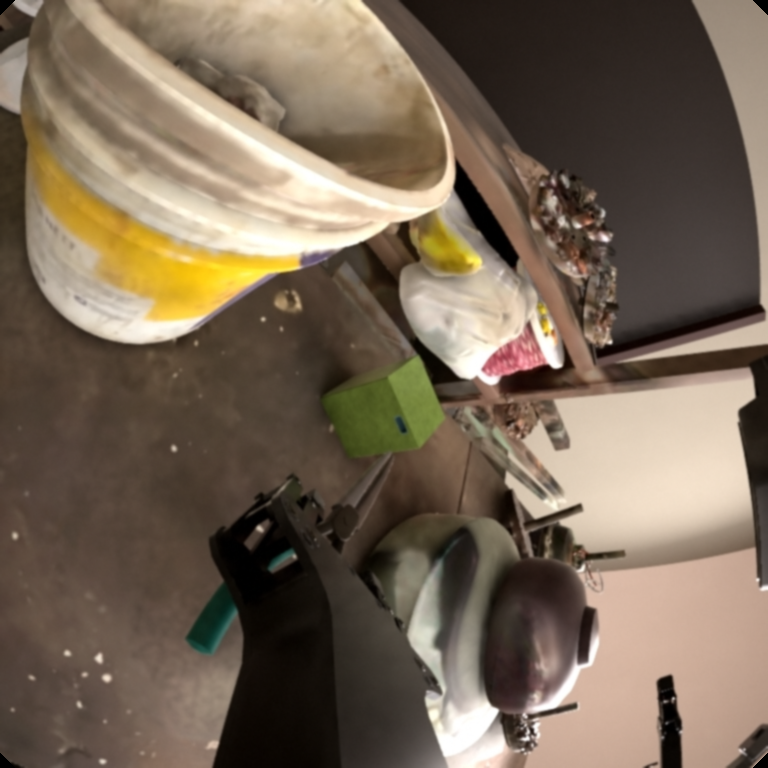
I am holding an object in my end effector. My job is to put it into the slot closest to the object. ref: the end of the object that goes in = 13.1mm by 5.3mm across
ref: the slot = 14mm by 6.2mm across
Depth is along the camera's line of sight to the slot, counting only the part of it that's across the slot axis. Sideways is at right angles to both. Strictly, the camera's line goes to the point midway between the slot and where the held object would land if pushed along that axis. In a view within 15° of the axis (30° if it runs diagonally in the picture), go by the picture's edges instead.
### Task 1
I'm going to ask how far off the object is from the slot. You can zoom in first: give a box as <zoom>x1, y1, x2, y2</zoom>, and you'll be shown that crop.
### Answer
<zoom>340, 410, 440, 510</zoom>
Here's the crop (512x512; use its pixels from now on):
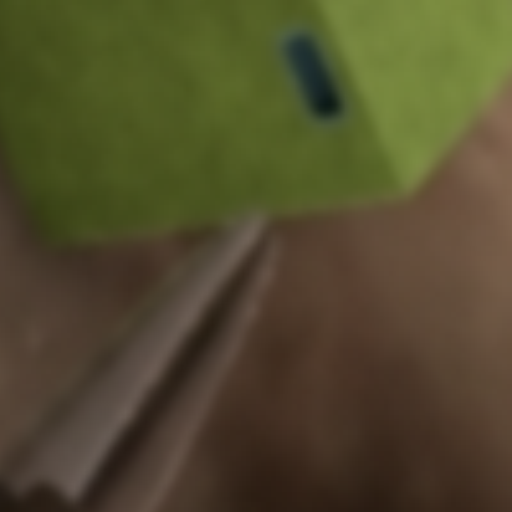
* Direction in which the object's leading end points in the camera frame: [0.32, -0.27, 0.91]
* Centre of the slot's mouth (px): [313, 77]

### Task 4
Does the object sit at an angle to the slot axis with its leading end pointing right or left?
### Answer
Left
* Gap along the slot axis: 27 mm
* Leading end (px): [263, 225]

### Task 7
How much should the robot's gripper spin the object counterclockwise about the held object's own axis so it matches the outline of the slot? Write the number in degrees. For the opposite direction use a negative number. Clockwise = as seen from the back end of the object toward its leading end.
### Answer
-9
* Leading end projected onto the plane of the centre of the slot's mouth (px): [350, 134]
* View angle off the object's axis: 32°

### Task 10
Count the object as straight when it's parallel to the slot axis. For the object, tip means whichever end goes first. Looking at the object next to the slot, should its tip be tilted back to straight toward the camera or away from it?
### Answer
Its tip should be tilted back toward the camera.

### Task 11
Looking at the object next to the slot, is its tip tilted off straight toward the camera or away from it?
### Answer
Its tip is tilted off away from the camera.

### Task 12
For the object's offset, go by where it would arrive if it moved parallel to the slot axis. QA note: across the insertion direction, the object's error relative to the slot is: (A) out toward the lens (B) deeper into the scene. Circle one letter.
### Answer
B

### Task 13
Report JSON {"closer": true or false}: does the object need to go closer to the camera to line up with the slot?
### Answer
{"closer": true}
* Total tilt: 15°
